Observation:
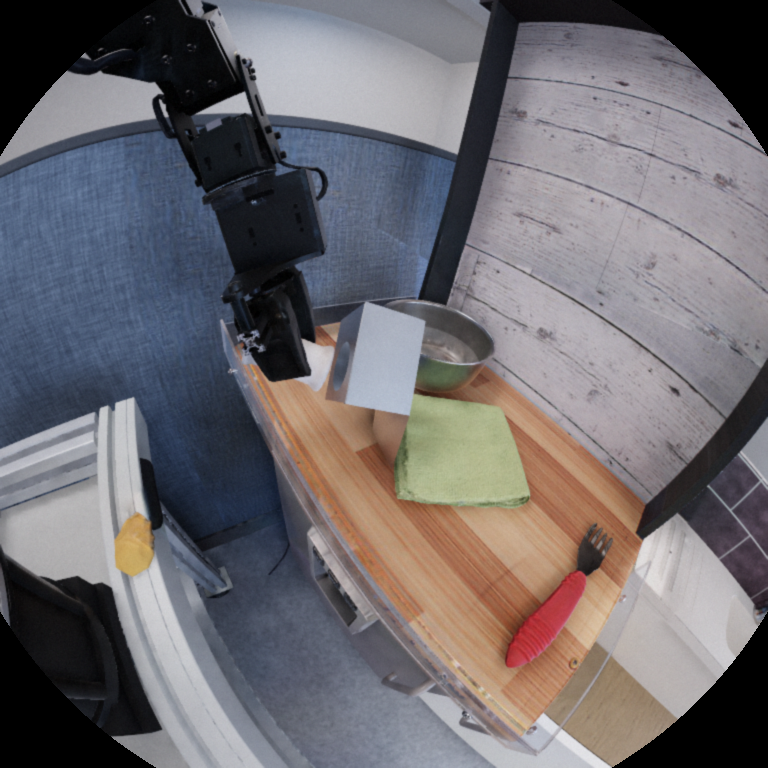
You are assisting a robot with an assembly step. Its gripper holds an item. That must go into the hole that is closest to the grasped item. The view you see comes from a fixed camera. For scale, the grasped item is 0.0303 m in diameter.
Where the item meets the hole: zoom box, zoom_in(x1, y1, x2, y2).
zoom_in(250, 300, 370, 420)
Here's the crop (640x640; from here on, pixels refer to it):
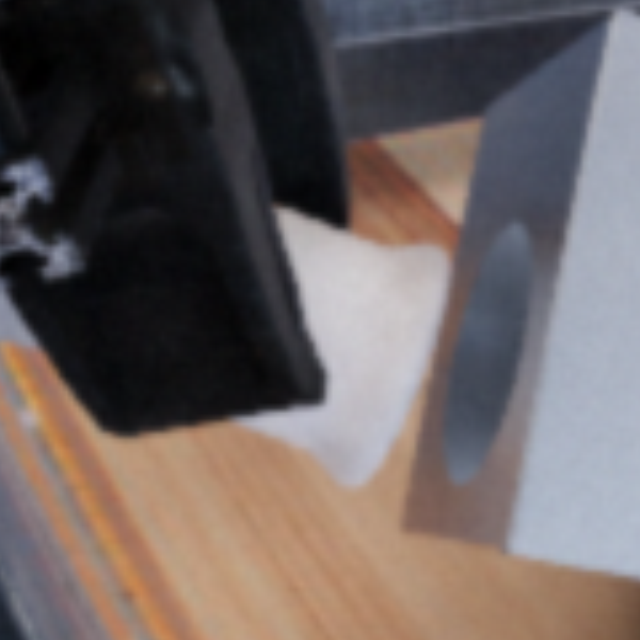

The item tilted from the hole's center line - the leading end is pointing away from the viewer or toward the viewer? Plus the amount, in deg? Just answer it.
1 degree toward

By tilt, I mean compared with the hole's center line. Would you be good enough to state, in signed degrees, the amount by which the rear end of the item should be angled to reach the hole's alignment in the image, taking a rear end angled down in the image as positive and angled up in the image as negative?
+8°

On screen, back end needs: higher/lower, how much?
Lower, 8°

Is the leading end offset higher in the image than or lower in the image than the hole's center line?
lower

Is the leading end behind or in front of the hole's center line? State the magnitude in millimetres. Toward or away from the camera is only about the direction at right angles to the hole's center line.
Hard to tell from this view: probably between 4.0 mm behind and 15.0 mm behind. I'd look again from closer, or from another side.

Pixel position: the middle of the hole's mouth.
(485, 352)

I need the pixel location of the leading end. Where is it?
(401, 370)

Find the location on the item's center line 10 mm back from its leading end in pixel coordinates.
(323, 340)

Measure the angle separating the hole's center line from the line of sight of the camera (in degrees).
76

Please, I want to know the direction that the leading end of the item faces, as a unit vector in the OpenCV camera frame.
[0.87, 0.34, 0.37]

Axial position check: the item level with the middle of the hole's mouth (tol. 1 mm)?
no

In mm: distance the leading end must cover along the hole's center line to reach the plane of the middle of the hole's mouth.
8.1 mm

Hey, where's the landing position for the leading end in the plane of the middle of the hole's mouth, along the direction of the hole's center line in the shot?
(466, 384)

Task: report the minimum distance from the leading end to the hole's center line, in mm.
6.8
